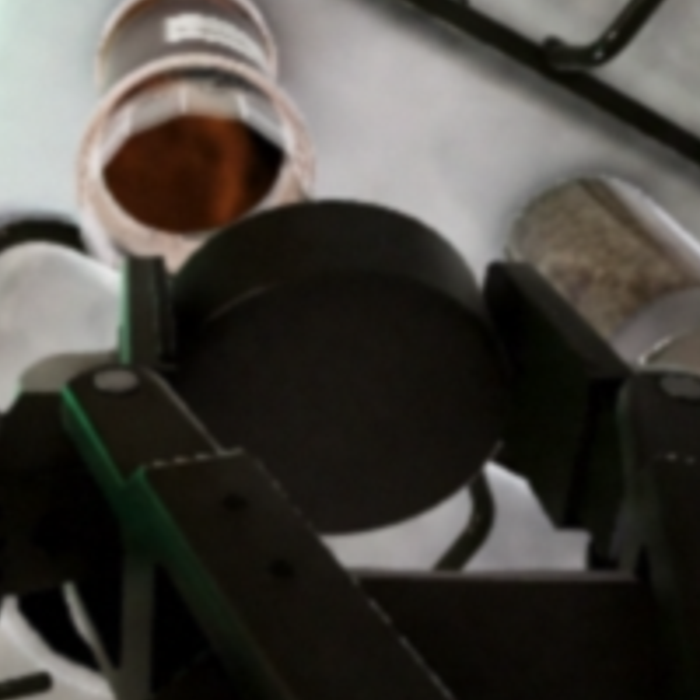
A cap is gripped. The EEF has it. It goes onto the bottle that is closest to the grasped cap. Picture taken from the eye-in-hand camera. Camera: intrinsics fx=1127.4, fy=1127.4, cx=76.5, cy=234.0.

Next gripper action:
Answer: Tilt the cap's rear end 9.6° toward the viewer, pivoting on its leading end. Shift the cap 16.0 mm to the left and 7.5 mm toward the viewer. Then slide it straight on.
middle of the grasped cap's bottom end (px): (316, 336)
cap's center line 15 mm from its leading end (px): (329, 401)
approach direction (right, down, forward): [0.07, -0.39, 0.92]
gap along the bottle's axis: 36.9 mm
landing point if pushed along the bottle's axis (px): (290, 241)
